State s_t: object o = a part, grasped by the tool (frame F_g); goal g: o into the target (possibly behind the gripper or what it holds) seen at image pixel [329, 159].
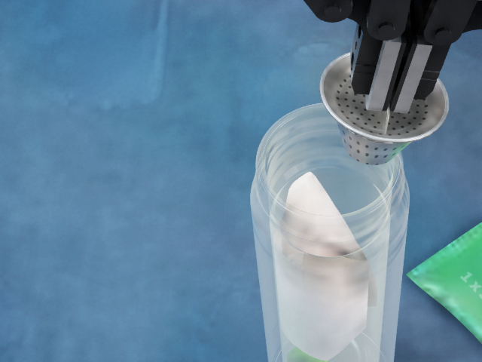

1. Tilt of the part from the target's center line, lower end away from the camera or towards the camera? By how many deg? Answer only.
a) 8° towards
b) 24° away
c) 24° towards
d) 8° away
a
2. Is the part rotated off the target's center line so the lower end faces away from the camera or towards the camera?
towards
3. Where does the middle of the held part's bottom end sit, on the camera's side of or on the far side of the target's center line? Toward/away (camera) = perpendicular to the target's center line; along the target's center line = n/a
far side
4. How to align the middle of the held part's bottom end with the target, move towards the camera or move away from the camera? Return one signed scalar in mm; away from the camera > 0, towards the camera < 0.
-3.5
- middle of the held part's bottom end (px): [369, 145]
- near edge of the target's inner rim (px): [327, 215]
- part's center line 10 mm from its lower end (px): [375, 126]
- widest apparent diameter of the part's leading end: 57 px
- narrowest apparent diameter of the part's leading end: 40 px
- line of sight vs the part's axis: 45°
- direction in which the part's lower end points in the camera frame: [-0.10, 0.65, 0.75]
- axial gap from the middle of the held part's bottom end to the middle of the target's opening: 4.9 mm
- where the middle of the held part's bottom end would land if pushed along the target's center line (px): [369, 152]
